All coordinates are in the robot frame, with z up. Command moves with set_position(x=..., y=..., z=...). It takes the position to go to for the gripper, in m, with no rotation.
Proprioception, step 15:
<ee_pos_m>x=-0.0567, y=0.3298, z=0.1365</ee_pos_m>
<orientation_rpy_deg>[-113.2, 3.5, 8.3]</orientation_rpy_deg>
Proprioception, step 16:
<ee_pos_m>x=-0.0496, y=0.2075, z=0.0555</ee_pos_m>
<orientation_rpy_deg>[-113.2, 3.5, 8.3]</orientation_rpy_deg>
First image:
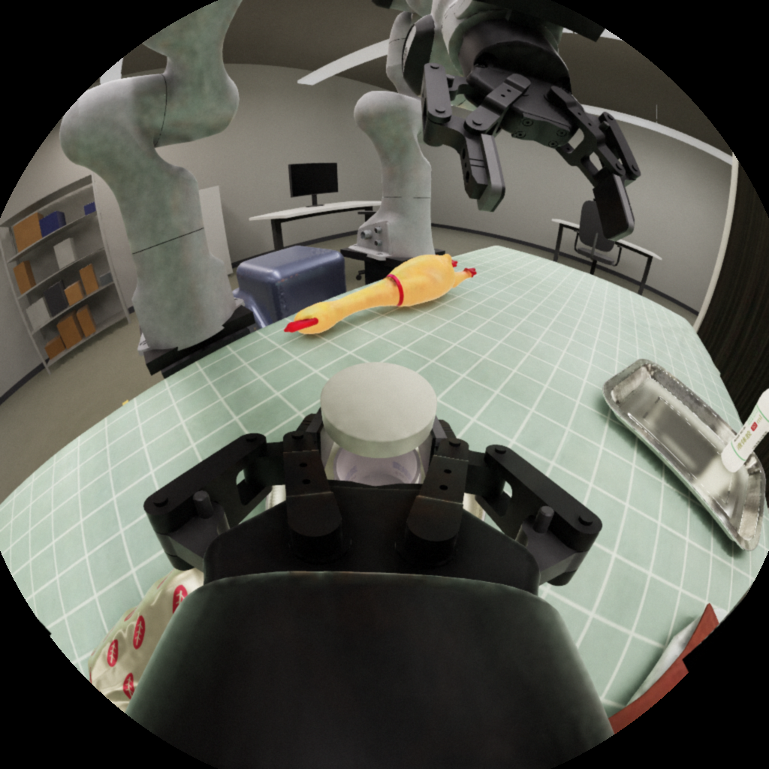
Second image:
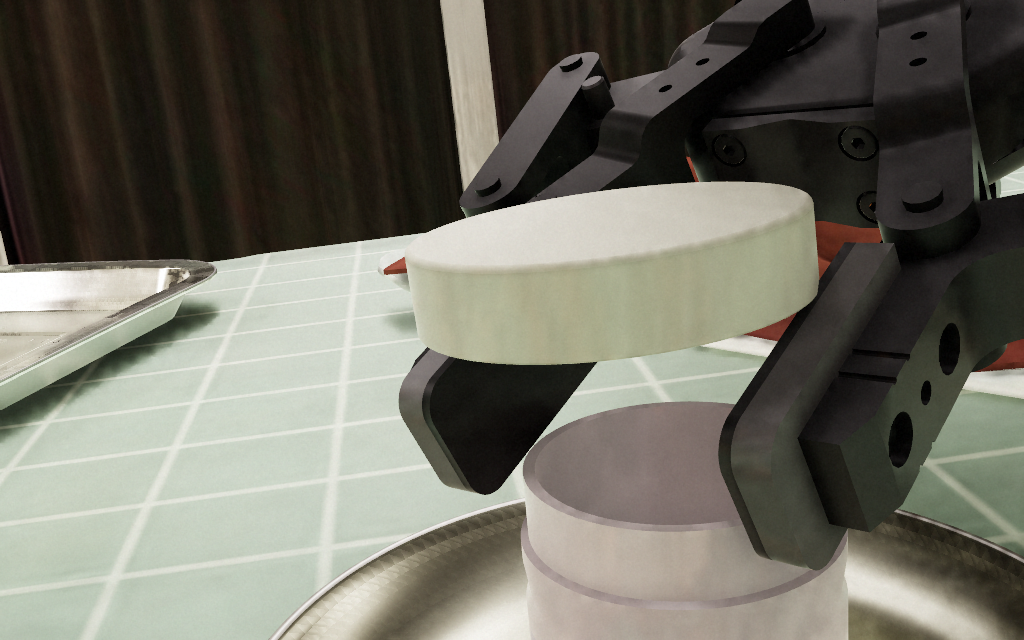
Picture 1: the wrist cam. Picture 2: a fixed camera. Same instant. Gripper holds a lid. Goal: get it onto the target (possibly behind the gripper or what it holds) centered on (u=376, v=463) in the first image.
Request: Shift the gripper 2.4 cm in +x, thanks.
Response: set_position(x=-0.0256, y=0.2075, z=0.0555)
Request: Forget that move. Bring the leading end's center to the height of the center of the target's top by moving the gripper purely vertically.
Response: set_position(x=-0.0496, y=0.2075, z=0.0295)
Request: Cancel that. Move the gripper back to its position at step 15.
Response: set_position(x=-0.0567, y=0.3298, z=0.1365)
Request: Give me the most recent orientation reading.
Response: [-113.2, 3.5, 8.3]
